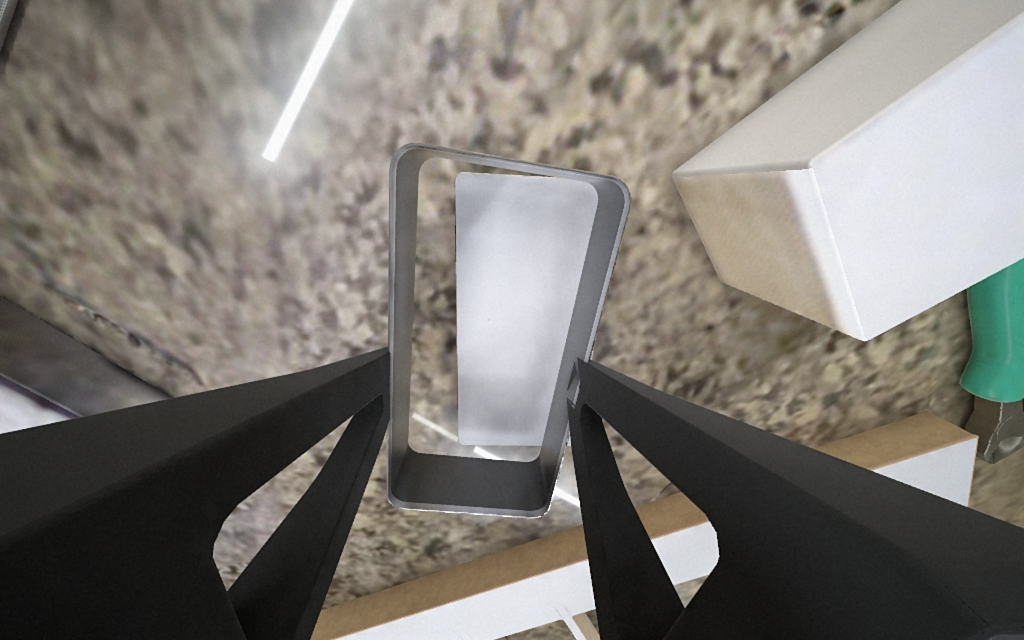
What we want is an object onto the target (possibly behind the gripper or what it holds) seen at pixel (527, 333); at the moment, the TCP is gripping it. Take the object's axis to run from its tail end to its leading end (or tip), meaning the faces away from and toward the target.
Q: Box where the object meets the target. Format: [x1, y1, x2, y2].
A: [330, 60, 790, 520]
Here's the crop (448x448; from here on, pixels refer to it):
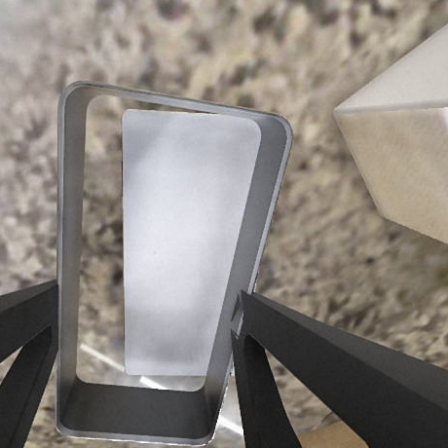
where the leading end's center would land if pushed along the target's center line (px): (156, 262)
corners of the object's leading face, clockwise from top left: (84, 88), (268, 118), (203, 393), (73, 382)
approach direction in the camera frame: [-0.04, -0.37, 0.93]
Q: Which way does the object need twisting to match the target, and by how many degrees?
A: Counterclockwise, 5.3°
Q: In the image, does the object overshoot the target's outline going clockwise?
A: Yes.
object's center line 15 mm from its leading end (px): (154, 292)
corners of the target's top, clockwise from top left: (120, 106), (285, 117), (241, 377), (123, 375)
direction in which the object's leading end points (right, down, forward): [-0.04, -0.37, 0.93]
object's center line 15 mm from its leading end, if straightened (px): (154, 292)
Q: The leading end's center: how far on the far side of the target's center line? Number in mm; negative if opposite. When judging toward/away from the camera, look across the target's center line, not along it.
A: -2.3
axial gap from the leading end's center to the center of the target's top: 6.9 mm
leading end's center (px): (155, 271)
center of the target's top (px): (191, 266)
